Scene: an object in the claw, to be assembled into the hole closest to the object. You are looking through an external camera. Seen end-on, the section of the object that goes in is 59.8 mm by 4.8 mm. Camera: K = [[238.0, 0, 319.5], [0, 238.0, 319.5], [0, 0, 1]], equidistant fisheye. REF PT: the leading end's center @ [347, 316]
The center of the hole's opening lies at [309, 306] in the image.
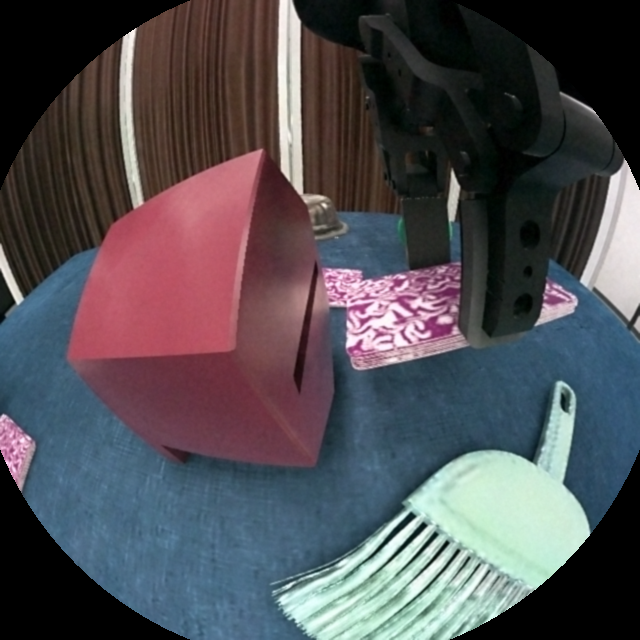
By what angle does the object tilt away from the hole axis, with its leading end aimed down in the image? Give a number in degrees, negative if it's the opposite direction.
5.1
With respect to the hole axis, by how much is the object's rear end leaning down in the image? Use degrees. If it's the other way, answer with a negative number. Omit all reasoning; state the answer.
-5.1
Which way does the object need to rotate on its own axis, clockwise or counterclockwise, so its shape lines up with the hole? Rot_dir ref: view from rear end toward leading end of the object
counterclockwise
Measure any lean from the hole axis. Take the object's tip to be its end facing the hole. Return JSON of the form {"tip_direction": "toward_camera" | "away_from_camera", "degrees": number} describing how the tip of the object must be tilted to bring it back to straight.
{"tip_direction": "toward_camera", "degrees": 2.1}
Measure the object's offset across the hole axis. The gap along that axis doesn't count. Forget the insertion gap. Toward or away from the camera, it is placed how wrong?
Too far away from the camera
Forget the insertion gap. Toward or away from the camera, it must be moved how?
Toward the camera
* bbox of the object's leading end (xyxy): [345, 285, 349, 368]
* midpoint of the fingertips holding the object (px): [453, 288]
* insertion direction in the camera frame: [-0.98, 0.12, 0.18]
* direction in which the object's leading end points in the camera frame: [-0.95, 0.20, 0.22]
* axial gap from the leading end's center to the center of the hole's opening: 10 mm
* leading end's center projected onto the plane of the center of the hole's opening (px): [321, 319]
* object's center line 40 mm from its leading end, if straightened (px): [445, 304]
